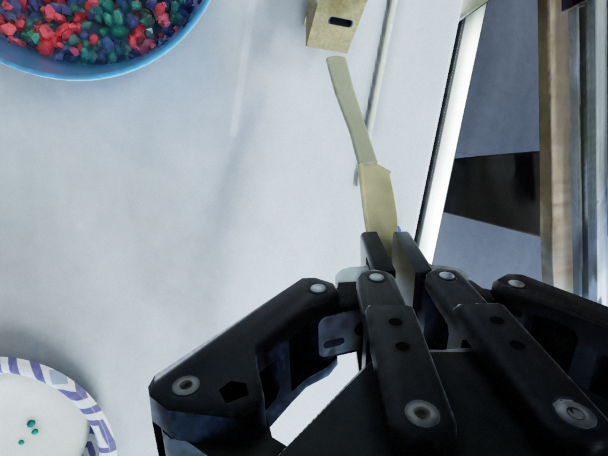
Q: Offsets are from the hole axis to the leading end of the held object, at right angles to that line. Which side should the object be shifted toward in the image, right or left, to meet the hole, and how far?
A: Right, 4 mm
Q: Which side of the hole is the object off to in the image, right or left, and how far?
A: Left, 4 mm
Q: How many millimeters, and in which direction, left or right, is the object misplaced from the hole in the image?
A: 4 mm, left
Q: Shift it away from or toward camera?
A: Toward
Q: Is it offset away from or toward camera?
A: Away
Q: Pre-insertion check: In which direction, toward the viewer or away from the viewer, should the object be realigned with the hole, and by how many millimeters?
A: Toward the viewer, 2 mm
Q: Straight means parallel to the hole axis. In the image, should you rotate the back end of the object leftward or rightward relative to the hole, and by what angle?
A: Leftward, 7°
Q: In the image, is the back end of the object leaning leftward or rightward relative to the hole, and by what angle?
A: Rightward, 7°
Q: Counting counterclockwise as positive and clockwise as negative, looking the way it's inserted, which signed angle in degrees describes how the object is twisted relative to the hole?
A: 8°
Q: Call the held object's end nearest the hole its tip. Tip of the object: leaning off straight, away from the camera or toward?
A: Away
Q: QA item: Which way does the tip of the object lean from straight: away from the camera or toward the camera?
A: The tip leans 7° away from the camera.
